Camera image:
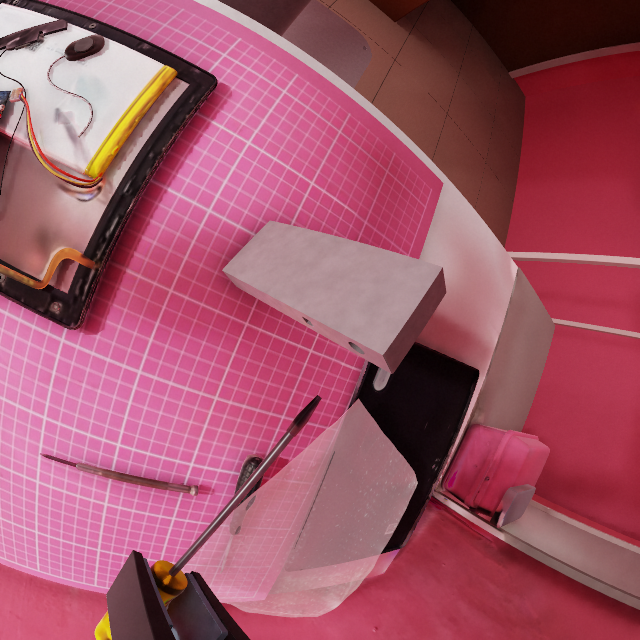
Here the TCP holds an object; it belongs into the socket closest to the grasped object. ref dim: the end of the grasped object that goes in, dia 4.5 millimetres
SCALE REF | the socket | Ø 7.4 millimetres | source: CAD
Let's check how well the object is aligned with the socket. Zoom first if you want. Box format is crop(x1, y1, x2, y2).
crop(220, 310, 410, 500)
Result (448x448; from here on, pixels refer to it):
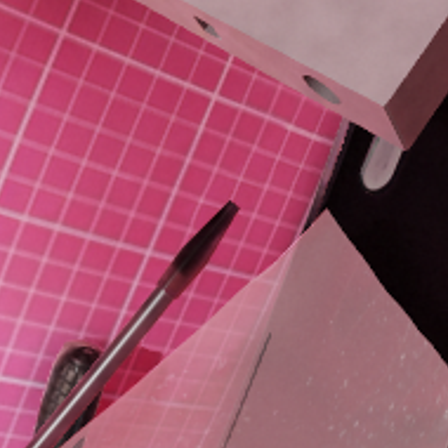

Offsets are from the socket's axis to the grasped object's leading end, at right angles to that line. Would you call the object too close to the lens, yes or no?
Yes

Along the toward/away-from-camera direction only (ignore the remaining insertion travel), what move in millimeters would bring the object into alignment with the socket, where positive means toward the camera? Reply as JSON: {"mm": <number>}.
{"mm": -2.8}

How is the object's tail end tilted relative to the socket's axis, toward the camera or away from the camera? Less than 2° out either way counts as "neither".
neither

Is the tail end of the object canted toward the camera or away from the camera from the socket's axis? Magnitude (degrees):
Away, 0.5°
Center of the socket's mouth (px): (321, 90)
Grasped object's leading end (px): (234, 203)
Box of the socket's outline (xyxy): [302, 75, 340, 104]
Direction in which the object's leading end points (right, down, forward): [0.60, -0.76, 0.23]
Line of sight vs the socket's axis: 76.1°
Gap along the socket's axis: 22.7 mm
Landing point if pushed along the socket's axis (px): (324, 87)
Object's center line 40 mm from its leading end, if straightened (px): (70, 405)
